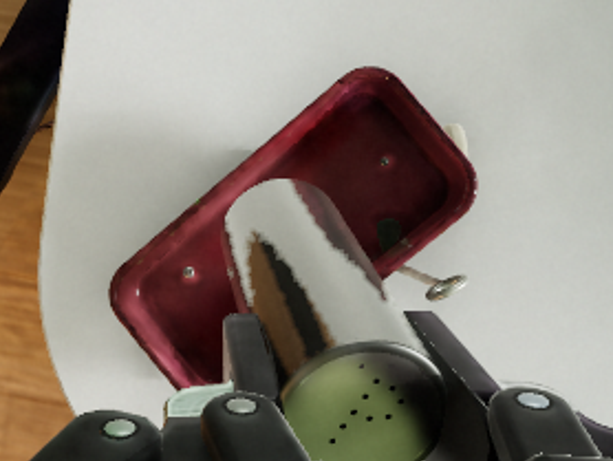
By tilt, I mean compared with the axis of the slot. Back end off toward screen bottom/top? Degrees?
Toward screen bottom, 24°
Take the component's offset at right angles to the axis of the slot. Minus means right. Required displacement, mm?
-1.5 mm
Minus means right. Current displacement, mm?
1.5 mm
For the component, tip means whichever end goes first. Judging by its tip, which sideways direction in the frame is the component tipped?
Left
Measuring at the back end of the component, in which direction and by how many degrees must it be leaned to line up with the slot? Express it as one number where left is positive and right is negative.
+11°
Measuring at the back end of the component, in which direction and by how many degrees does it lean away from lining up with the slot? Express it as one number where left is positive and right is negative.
-11°
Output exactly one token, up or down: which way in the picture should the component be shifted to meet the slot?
down
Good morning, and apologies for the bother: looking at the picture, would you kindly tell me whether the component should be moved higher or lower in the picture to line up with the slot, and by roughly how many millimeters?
Lower, by 1.7 mm
